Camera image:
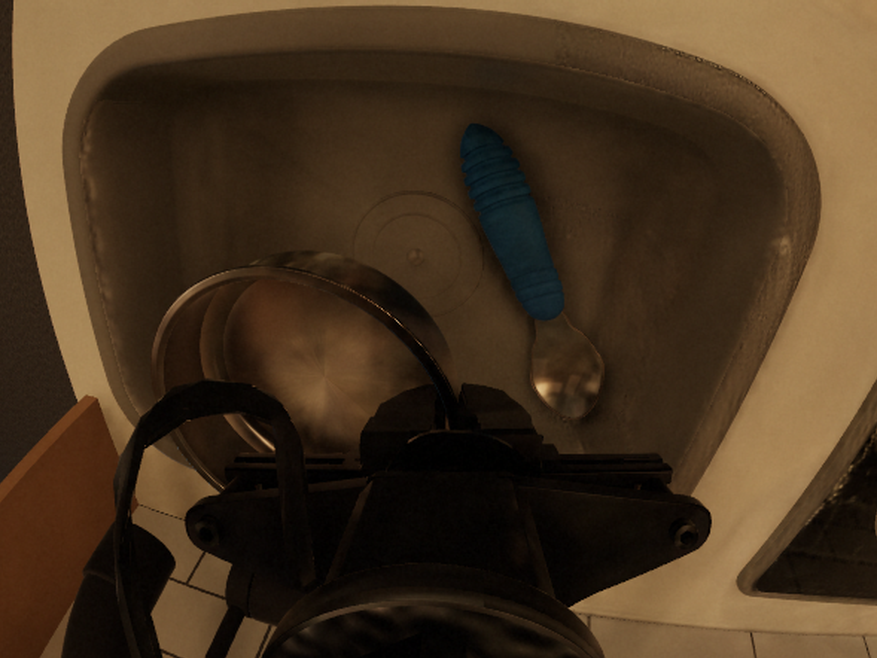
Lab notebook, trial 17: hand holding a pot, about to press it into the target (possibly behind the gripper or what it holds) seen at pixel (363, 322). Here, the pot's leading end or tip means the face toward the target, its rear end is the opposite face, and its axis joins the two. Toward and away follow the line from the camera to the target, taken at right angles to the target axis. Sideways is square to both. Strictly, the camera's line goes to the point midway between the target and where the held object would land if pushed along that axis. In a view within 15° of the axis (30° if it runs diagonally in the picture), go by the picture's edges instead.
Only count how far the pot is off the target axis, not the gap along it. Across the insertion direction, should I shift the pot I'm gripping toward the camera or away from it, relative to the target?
I should shift it toward the camera.
